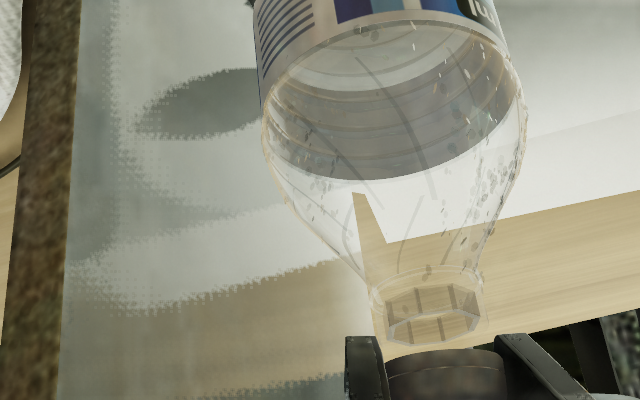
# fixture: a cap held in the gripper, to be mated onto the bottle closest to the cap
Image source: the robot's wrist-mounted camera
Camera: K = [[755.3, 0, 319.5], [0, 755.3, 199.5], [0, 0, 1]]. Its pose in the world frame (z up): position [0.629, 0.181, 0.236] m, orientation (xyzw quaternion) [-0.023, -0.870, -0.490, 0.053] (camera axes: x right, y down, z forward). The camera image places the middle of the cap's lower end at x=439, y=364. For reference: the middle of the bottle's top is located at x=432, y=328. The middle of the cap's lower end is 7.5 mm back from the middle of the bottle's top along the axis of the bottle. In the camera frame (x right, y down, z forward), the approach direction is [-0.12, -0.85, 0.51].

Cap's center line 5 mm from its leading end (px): x=442, y=387
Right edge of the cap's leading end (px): x=502, y=358
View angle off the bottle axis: 70°
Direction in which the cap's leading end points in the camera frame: [-0.06, -0.90, 0.43]
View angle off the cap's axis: 77°
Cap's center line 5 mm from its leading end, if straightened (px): x=444, y=387
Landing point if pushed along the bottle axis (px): x=433, y=331
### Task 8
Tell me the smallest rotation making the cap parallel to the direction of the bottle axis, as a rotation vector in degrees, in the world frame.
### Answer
[6, -3, 0]
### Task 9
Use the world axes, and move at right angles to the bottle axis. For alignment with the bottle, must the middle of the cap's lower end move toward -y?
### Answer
Yes
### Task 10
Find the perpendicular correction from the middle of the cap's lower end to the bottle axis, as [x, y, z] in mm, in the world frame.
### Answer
[0.3, -1.5, 0.0]
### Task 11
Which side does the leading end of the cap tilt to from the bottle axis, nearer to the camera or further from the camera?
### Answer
Nearer
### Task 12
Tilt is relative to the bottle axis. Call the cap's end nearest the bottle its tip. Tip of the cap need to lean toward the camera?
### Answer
No
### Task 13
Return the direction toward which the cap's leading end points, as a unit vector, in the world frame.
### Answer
[-0.06, -0.10, -0.99]
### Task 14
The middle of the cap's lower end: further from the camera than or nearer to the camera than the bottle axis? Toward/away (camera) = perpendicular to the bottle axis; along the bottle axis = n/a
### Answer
Further
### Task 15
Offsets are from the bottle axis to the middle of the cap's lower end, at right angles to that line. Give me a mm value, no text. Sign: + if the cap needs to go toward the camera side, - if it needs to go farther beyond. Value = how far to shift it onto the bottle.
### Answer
1.5
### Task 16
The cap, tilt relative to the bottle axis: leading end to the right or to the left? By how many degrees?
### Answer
Right, 4°
